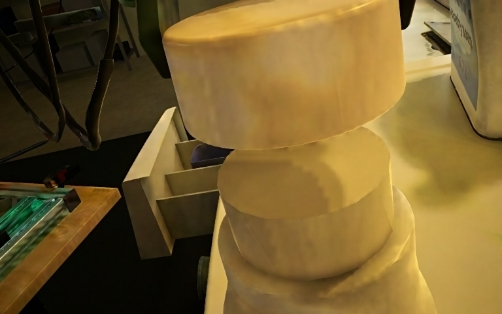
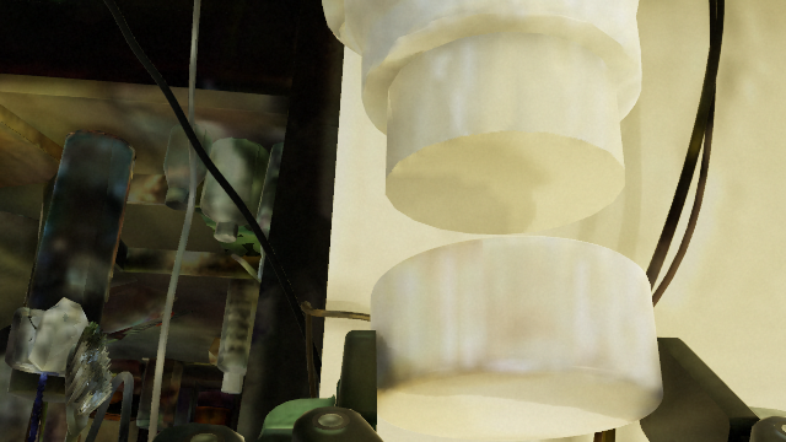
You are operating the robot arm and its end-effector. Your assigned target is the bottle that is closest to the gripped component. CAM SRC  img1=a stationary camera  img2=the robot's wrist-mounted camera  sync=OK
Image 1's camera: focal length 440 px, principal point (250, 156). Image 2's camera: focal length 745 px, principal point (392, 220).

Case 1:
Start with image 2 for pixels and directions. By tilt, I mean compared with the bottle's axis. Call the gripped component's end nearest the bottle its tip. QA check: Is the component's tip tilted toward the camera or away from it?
The tip is tilted 5° away from the camera.

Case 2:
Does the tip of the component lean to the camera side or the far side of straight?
It leans to the far side, by 5°.

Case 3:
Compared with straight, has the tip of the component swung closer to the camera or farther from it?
farther

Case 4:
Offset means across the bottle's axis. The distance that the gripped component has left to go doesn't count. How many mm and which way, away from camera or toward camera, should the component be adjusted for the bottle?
4.7 mm toward the camera.

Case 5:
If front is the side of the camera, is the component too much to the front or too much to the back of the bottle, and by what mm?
Too much to the back, 4.7 mm.

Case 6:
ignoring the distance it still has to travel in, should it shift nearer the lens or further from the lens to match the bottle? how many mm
nearer the lens, 4.7 mm
